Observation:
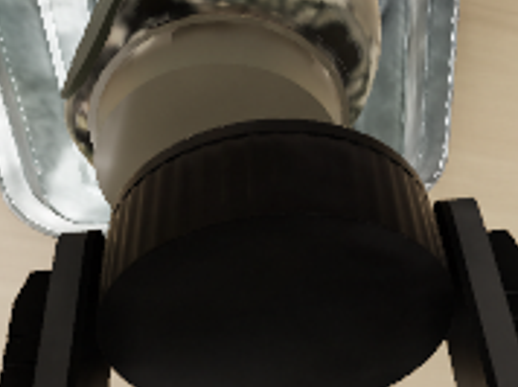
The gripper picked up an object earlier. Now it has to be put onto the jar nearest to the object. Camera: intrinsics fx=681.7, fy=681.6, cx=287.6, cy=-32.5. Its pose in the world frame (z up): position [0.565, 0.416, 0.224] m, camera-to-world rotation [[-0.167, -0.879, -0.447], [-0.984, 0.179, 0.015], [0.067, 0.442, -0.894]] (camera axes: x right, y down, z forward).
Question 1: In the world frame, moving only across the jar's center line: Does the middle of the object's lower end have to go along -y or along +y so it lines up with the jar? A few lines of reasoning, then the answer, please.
Move right ≈ -10.7 mm, along [-0.19, -0.98, 0.00]
Move farther from the camera ≈ -0.2 mm, along [-0.98, 0.19, 0.00]
y: -10.7 × -0.98 + -0.2 × 0.19 = 10.4 mm
=> +y
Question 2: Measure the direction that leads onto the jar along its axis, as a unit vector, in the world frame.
[0.00, 0.00, -1.00]
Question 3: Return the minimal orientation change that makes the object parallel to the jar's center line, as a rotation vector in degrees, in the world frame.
[1, 6, 0]
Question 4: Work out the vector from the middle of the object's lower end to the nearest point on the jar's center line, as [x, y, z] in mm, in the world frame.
[2.2, 10.5, 0.0]
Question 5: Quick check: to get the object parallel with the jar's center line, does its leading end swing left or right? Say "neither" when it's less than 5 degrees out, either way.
neither
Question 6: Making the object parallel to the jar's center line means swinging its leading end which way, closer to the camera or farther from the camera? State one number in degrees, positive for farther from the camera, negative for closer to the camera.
6
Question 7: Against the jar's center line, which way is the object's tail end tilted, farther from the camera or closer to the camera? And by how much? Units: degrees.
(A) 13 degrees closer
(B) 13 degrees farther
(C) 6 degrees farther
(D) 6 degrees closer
C
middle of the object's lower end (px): (271, 233)
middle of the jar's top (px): (219, 166)
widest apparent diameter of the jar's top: 251 px
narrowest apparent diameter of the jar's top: 191 px
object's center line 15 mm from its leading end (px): (276, 305)
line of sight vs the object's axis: 54 degrees
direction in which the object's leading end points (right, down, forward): [-0.07, -0.53, 0.84]
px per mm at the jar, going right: 4.5
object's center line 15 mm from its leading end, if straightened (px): (275, 299)
